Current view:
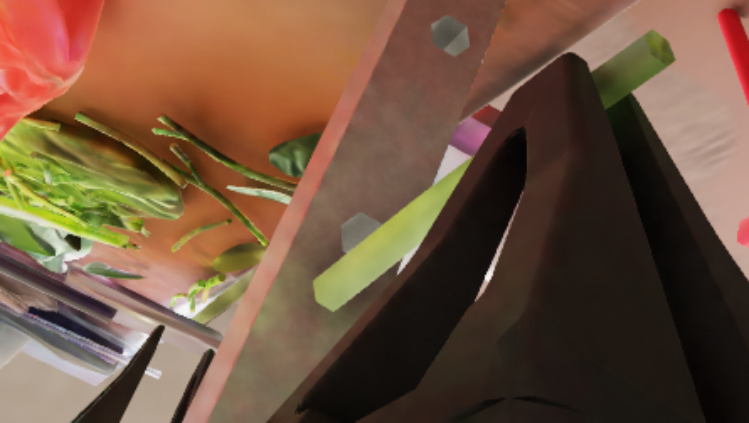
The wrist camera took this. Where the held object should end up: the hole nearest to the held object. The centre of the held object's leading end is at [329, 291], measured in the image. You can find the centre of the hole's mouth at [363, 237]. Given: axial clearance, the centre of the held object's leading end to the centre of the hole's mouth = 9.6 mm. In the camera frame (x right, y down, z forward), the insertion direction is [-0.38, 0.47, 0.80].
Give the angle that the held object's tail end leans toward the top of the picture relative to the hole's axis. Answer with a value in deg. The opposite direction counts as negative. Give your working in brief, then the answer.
Leading end at [329, 291]
50 mm back along its center line: [488, 173]
If it were straight, that would be at [428, 224]
The difference has a component of 63.6 px toward the top of the picture
At about 6.14 px/mm, that's 63.6 / 6.14 = 10.4 mm
Its tail end leans asin(10.4 / 50) = 12° that way, so its leading end points toward the bottom of the picture
=> 12
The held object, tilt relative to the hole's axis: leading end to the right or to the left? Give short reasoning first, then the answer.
Leading end at [329, 291]
50 mm back along its center line: [488, 173]
If it were straight, that would be at [428, 224]
The difference has a component of 67.8 px to the right
At about 5.74 px/mm, that's 67.8 / 5.74 = 11.8 mm
Its tail end leans asin(11.8 / 50) = 14° that way, so its leading end points to the left
=> Left
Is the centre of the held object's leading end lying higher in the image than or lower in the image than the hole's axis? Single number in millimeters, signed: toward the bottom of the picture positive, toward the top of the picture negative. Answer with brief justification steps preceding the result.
Leading end at [329, 291], hole at [363, 237]
Gap along the axis ≈ 9.6 mm
Pushed straight in, it lands at [314, 301]
Its miss has a component of 68.4 px toward the bottom of the picture
Scale that way ≈ 4.98 px/mm
Offset = 68.4 / 4.98 = 13.7 mm
=> 13.7
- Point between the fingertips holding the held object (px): [573, 90]
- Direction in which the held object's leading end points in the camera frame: [-0.58, 0.58, 0.57]
